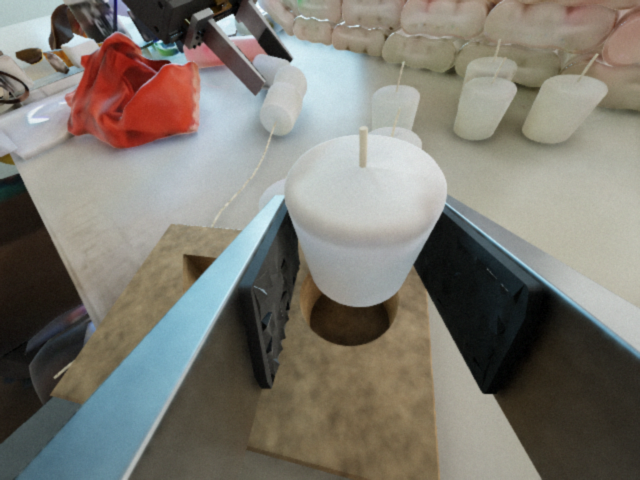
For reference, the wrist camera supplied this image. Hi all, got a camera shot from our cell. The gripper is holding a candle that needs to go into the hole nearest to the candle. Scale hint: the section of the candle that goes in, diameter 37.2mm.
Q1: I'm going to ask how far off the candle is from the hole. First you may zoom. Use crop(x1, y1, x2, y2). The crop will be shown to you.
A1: crop(180, 40, 520, 380)
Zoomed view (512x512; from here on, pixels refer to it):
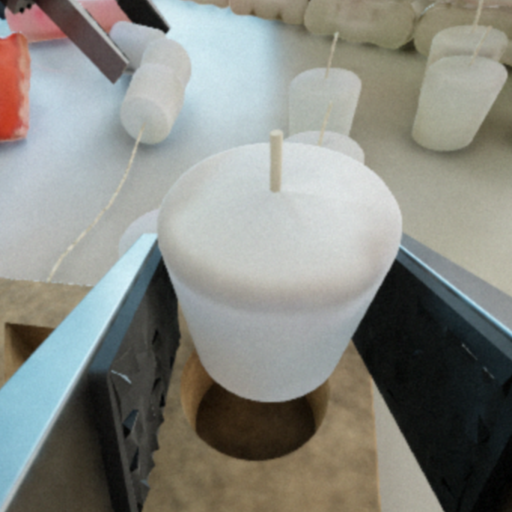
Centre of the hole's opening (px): (252, 383)
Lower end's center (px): (266, 337)
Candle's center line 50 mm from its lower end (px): (278, 136)
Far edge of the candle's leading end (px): (265, 284)
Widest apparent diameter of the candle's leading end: 142 px
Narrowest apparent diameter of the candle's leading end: 119 px
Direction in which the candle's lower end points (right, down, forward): [0.08, 0.61, 0.79]
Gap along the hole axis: 0.0130 m
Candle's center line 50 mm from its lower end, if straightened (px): (271, 140)
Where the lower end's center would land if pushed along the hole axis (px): (265, 363)
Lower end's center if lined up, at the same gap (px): (251, 359)
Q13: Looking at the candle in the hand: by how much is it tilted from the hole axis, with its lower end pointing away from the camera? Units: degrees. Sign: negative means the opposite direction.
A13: -0.9
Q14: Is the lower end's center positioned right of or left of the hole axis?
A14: Right
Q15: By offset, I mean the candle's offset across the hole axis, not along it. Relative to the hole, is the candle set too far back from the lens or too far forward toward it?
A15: Too far back from the lens, 5.8 mm.
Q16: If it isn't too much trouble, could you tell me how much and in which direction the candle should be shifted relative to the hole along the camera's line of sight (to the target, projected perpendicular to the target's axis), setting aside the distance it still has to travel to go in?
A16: 5.8 mm toward the camera
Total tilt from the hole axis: 1.5°
